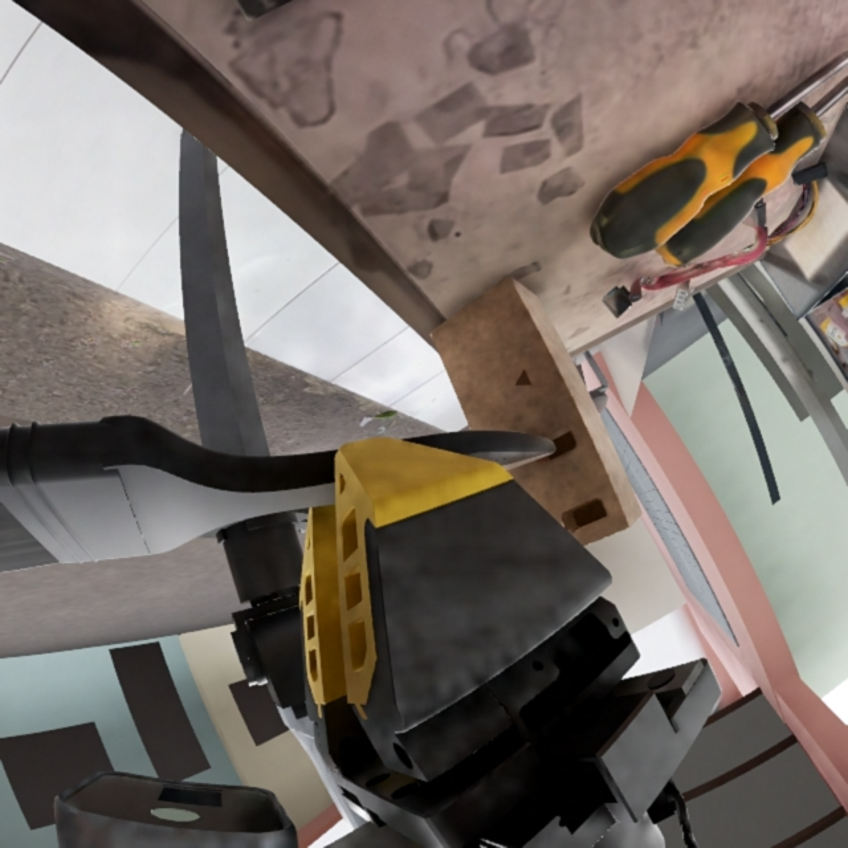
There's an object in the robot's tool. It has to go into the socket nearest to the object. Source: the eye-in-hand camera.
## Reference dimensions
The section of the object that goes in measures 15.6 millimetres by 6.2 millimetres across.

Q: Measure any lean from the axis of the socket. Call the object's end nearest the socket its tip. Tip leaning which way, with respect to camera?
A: Toward the camera.
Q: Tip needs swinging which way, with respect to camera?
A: Away from the camera.
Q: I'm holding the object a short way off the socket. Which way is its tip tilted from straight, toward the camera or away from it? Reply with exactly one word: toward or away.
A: toward
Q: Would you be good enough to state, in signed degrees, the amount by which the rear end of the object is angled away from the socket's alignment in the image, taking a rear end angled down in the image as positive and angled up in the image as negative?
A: +4°
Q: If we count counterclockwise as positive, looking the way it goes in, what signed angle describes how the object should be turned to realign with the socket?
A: -6°
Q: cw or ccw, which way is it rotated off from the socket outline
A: ccw
